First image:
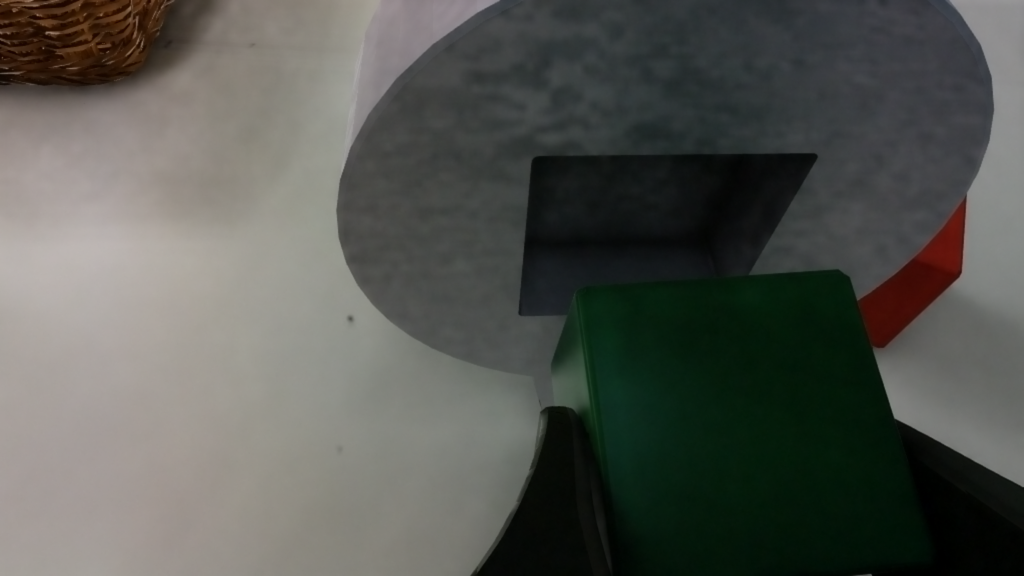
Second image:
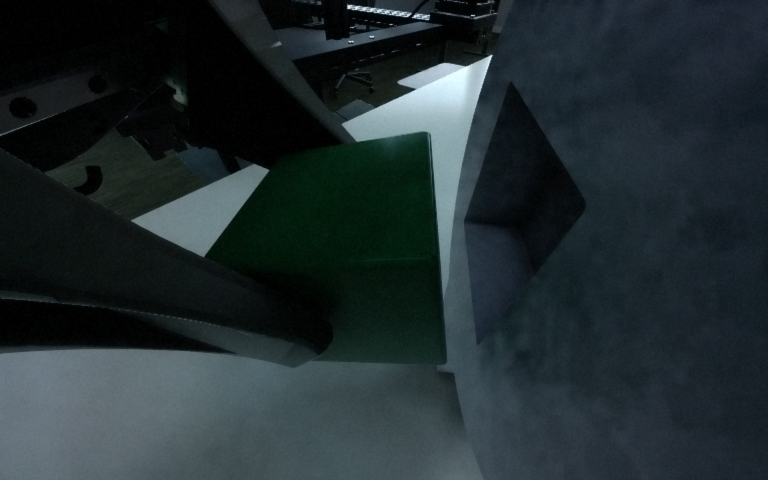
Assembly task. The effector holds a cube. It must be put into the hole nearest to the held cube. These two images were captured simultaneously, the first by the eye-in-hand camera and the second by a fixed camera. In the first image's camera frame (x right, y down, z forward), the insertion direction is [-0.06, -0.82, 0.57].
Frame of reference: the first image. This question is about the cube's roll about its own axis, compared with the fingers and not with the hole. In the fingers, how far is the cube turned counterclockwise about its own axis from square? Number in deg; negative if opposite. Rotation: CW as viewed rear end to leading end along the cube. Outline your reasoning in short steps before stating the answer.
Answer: Across its leading end, its midline runs from [559, 330] to [788, 313]
Square in the fingers, that would run from [560, 329] to [787, 314]
So it's rolled about 1° counterclockwise
Answer: 1
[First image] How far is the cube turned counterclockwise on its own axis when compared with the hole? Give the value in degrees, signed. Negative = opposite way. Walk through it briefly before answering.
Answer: Across its leading end, its midline runs from [559, 330] to [788, 313]
Matched to the hole, that would run from [560, 329] to [787, 314]
So it's rolled about 1° counterclockwise
Answer: 1
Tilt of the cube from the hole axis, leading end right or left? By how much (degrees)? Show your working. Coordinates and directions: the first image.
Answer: Leading end at [675, 322]
30 mm back along its center line: [703, 467]
If it were straight, that would be at [708, 460]
The difference has a component of 5.9 px left
At about 5.44 px/mm, that's 5.9 / 5.44 = 1.1 mm
Its rear end leans asin(1.1 / 30) = 2° that way, so its leading end points right
Answer: right, 2°
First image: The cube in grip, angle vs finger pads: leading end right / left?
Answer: left
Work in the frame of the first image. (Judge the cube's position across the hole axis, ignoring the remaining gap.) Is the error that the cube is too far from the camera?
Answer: Yes
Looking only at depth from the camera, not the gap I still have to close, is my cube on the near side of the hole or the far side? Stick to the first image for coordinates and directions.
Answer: It's on the far side.
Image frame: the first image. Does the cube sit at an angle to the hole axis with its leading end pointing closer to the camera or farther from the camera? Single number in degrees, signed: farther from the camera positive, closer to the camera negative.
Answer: -12
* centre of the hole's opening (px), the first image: [646, 247]
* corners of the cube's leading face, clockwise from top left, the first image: [575, 284], [849, 265], [744, 348], [549, 362]
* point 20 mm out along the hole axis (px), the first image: [664, 327]
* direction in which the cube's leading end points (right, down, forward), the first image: [-0.09, -0.92, 0.38]
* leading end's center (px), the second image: [439, 248]
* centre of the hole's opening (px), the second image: [493, 217]
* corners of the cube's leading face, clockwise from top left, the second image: [430, 128], [439, 244], [447, 367], [438, 260]
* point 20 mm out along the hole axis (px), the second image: [420, 211]
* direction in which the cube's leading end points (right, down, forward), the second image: [0.97, -0.07, -0.22]
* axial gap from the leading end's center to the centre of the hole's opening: 13.5 mm
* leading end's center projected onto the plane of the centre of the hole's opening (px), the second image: [486, 253]
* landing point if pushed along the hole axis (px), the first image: [663, 270]
